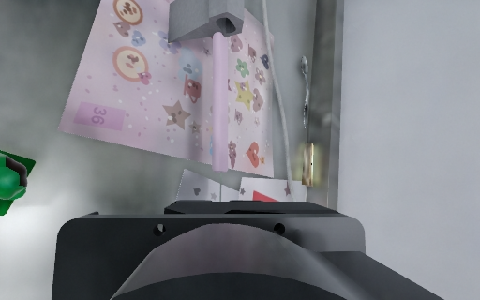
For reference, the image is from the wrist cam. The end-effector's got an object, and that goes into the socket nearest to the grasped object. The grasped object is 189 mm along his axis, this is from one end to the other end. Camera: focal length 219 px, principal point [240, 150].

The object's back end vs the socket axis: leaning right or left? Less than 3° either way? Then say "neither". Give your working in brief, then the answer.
Leading end at [220, 36]
50 mm back along its center line: [219, 96]
If it were straight, that would be at [219, 96]
The difference has a component of 0.2 px right
At about 1.3 px/mm, that's 0.2 / 1.3 = 0.2 mm
Its back end leans asin(0.2 / 50) = 0° that way
=> neither
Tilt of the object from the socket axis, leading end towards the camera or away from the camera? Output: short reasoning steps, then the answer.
If it were straight, the object would be seen about 57° from end-on
It's seen about 55° from end-on
Its back end leans 57 - 55 = 2° towards the camera, so its leading end points away from the camera
=> away
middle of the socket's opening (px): [226, 25]
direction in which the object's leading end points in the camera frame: [0.00, -0.99, 0.14]
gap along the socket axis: 7.7 mm
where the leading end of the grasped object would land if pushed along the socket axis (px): [220, 27]
